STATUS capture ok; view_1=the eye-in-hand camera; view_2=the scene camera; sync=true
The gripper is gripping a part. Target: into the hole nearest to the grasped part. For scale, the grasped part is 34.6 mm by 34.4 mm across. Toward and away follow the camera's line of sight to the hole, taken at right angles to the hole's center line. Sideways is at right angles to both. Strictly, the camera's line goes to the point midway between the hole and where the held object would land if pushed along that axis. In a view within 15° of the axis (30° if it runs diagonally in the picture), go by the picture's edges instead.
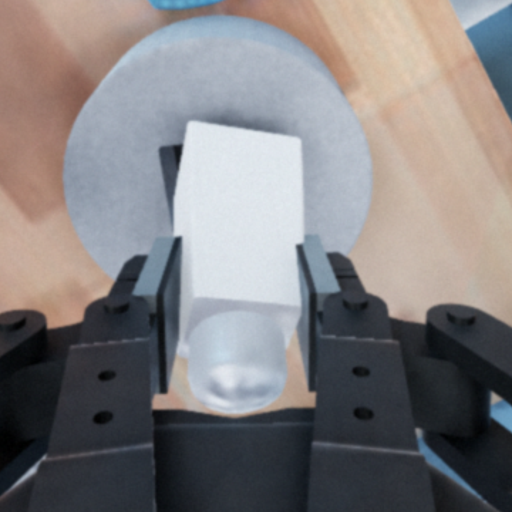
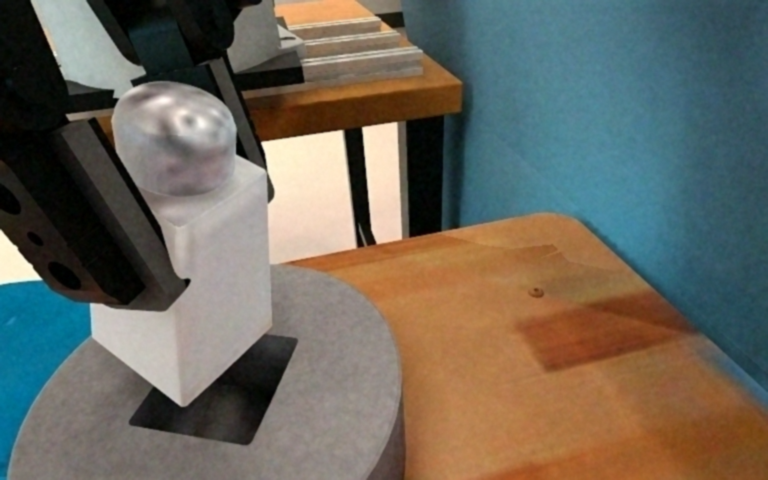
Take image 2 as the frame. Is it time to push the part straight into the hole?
Not yet. Tilt the part's tail end 11.3° left and 14.3° away from the camera, pivoting on its leading end. Twist it 17.8° counterclockwise, as seen from its tail end. Move the part 3 mm right and 13 mm towards the camera. Then push it straight in.
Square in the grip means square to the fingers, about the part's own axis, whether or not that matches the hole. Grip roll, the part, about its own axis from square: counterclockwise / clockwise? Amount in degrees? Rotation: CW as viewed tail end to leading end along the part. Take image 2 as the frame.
12.0° clockwise
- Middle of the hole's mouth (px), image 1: (218, 189)
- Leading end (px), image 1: (234, 170)
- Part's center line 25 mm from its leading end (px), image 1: (235, 230)
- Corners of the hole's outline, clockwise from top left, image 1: (157, 146), (265, 135), (275, 230), (174, 241)
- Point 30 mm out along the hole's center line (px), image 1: (214, 236)
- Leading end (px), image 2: (188, 331)
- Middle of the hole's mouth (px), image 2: (220, 378)
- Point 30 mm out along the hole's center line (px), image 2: (187, 302)
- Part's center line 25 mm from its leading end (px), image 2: (184, 272)
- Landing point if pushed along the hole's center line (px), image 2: (198, 354)
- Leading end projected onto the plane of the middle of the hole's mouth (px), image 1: (235, 157)
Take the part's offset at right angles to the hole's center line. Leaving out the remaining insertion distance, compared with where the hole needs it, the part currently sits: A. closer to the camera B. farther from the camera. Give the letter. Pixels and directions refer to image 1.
A
